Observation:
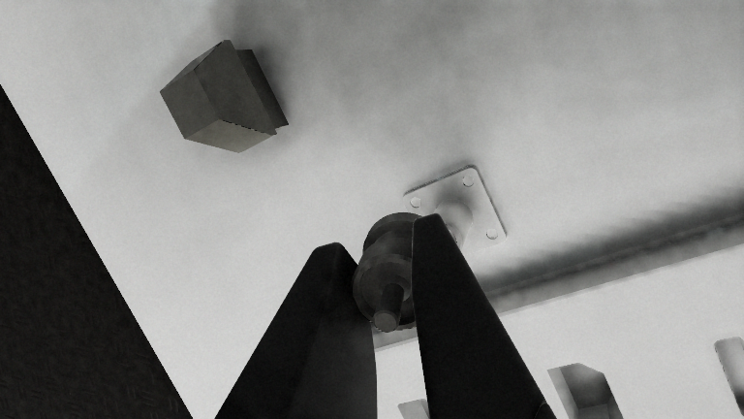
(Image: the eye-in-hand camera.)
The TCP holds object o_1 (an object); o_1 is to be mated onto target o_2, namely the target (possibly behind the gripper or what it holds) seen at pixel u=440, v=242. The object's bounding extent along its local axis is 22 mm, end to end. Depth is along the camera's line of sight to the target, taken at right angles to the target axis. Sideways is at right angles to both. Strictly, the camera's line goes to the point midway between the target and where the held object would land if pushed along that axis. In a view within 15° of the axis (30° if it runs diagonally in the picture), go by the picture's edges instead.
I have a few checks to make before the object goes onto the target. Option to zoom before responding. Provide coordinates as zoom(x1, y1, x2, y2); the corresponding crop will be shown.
zoom(300, 200, 480, 380)
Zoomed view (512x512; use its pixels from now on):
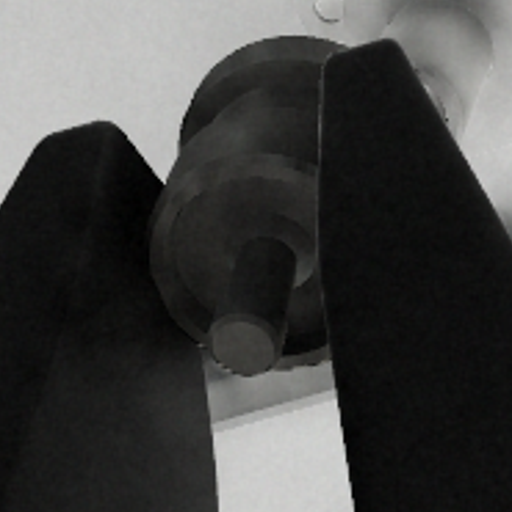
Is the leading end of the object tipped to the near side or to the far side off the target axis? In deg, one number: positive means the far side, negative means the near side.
-1.3
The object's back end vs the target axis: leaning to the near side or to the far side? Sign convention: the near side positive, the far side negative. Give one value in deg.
-1.3
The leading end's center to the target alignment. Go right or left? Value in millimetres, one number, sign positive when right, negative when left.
4.6
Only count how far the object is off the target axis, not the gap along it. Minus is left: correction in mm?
4.6 mm
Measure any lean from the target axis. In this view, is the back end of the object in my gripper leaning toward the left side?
No
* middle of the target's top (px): (399,120)
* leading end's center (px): (302,139)
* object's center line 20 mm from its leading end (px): (250,321)
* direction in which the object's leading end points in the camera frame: [0.19, -0.38, 0.90]
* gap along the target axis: 7.3 mm
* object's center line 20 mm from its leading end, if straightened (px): (201,283)
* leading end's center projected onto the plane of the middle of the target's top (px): (329,100)
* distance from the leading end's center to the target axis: 4.8 mm
